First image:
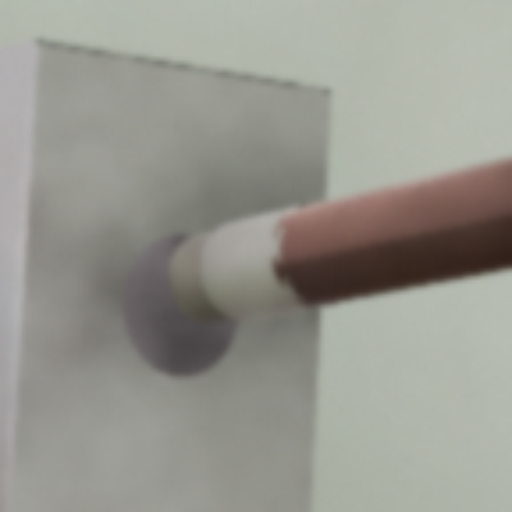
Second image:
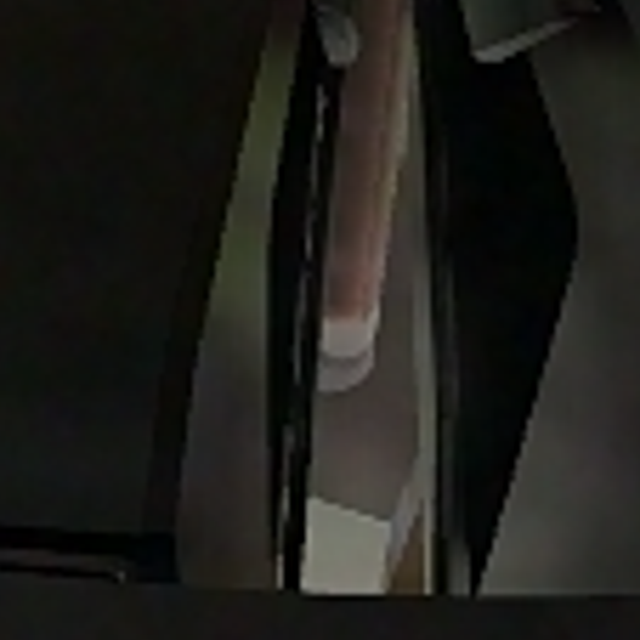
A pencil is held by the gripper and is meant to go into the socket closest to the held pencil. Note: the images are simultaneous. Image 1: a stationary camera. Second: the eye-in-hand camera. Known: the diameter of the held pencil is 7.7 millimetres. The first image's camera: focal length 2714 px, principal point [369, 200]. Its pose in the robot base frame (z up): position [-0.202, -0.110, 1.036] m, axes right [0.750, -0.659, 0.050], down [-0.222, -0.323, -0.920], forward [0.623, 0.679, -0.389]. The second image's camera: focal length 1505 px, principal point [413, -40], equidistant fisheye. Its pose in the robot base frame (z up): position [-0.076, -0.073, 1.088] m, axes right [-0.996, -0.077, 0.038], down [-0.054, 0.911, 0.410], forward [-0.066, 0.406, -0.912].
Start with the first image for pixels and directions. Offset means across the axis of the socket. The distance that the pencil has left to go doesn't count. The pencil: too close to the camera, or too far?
Too close

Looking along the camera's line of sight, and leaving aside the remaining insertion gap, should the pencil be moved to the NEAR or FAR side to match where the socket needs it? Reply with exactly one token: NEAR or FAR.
FAR

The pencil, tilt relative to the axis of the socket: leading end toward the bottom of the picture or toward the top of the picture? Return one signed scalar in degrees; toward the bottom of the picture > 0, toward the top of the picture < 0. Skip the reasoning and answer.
5

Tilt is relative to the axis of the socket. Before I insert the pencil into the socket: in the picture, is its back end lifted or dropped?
Lifted

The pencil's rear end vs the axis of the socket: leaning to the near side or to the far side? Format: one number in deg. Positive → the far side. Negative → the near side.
0

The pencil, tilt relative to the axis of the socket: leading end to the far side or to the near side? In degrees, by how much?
0°

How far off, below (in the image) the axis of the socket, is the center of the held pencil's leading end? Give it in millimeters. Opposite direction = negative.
-1.9

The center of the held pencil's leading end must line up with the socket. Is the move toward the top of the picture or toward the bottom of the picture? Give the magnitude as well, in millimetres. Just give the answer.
1.9 mm down
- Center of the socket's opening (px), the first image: [182, 305]
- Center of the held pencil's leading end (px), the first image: [198, 280]
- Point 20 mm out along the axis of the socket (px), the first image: [335, 297]
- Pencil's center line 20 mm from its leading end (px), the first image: [353, 247]
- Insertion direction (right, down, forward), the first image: [-0.63, 0.06, 0.78]
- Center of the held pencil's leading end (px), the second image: [340, 347]
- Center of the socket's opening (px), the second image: [327, 350]
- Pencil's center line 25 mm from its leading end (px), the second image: [349, 254]
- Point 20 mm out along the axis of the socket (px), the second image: [334, 267]
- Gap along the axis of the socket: 5.1 mm
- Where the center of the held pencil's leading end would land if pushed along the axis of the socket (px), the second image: [339, 367]
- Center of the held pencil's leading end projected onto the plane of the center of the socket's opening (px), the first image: [161, 283]
